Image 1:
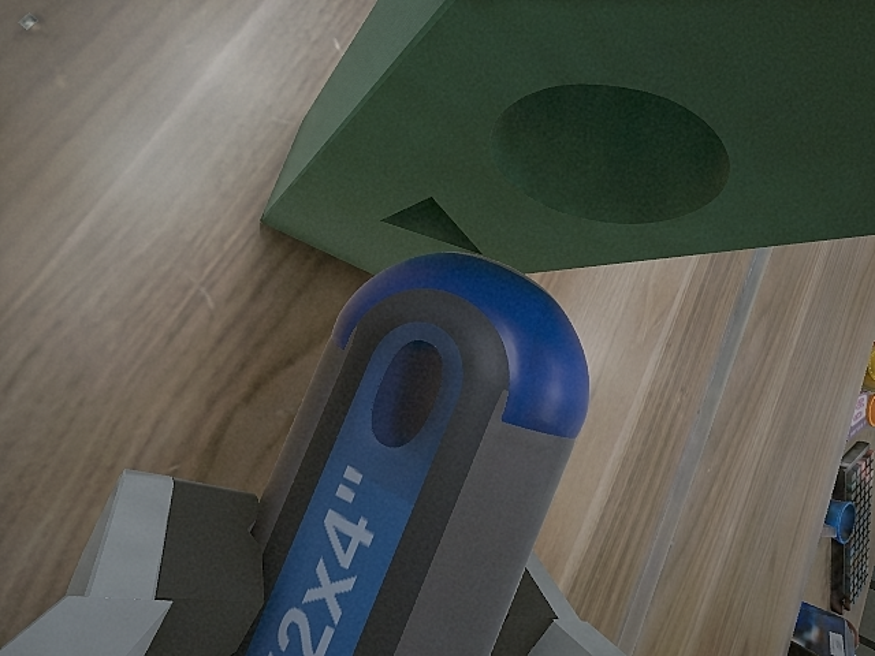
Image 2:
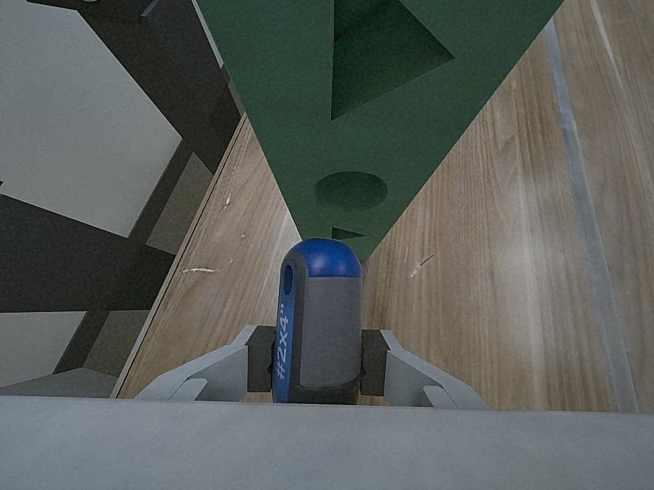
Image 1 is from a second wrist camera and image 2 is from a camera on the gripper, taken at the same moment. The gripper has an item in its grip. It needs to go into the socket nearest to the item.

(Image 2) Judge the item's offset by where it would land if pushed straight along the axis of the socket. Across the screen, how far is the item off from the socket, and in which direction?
11 mm to the left
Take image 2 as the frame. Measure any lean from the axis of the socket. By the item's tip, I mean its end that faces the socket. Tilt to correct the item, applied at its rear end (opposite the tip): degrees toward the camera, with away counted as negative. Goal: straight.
7°
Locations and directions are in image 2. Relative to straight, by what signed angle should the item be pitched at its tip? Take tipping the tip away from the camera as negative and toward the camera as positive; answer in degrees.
-7°
